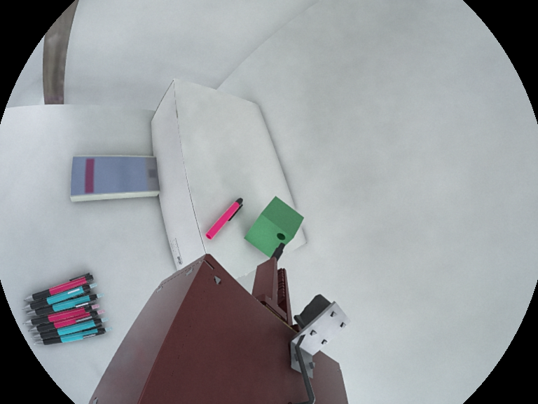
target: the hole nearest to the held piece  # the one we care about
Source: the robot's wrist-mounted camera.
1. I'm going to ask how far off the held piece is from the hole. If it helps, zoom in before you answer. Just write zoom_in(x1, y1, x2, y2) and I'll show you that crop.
zoom_in(240, 210, 340, 310)
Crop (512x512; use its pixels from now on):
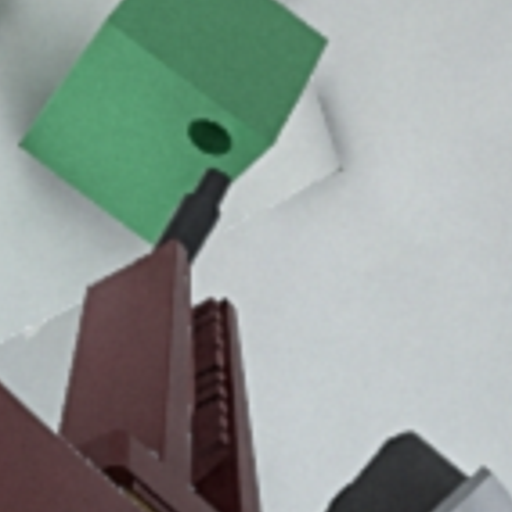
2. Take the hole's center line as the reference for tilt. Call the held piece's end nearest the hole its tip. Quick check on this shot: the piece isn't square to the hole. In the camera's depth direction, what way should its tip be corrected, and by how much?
Away from the camera, 8°
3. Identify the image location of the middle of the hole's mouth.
(209, 137)
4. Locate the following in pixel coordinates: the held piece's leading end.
(218, 178)
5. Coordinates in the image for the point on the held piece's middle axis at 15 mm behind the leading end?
(189, 227)
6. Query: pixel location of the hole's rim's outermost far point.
(201, 151)
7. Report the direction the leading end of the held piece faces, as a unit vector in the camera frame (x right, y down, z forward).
[0.46, -0.60, 0.66]
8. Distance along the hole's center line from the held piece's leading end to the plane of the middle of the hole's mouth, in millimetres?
9.2 mm
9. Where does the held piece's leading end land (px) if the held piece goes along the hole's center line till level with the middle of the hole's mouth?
(233, 152)
